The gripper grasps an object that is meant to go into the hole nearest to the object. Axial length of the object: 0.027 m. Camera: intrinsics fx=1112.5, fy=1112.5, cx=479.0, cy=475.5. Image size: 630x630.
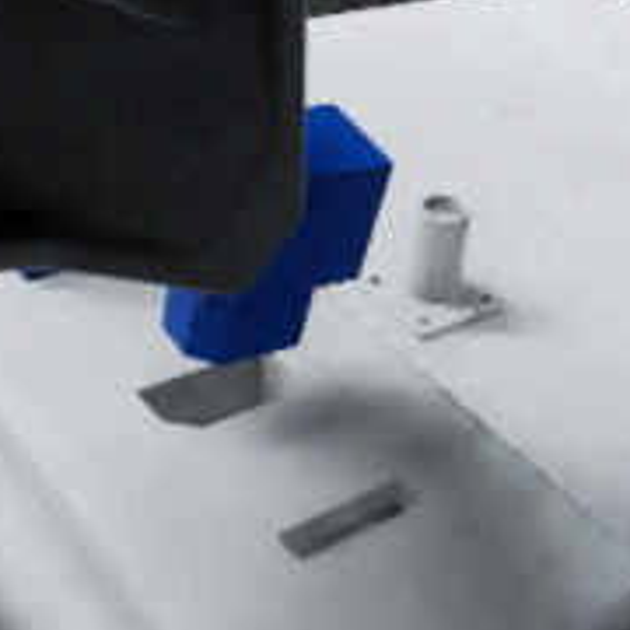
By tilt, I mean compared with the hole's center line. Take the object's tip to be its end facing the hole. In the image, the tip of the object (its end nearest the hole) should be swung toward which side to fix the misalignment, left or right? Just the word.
right

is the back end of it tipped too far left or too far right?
right

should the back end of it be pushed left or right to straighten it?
left

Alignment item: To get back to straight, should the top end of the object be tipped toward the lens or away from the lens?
The top end should be tipped 4° away from the lens.

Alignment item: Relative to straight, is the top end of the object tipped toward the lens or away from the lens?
The top end is tipped 4° toward the lens.

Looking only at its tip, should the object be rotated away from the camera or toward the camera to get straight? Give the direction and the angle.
Toward the camera, 4°

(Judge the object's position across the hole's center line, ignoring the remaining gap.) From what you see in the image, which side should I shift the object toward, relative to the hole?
The left
